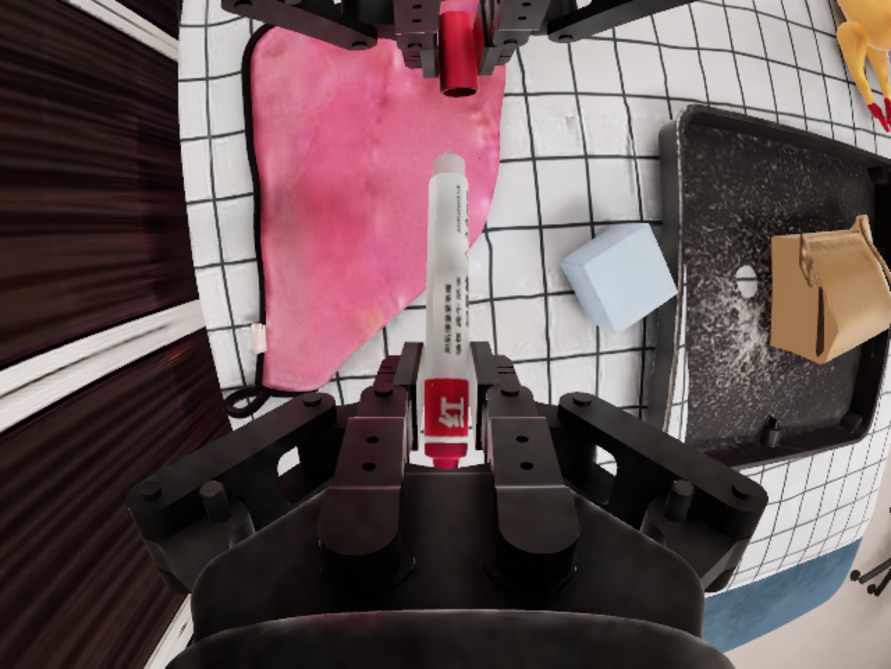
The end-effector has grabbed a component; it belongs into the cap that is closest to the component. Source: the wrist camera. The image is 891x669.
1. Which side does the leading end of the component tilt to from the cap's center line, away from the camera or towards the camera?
Away
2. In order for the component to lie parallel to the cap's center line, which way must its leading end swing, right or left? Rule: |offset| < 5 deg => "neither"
neither
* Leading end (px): [449, 150]
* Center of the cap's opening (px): [459, 92]
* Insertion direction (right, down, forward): [-0.06, -0.97, -0.24]
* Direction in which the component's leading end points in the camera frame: [0.01, -0.98, 0.22]
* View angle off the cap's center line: 73 deg
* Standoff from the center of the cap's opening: 25.1 mm
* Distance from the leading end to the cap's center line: 6.1 mm
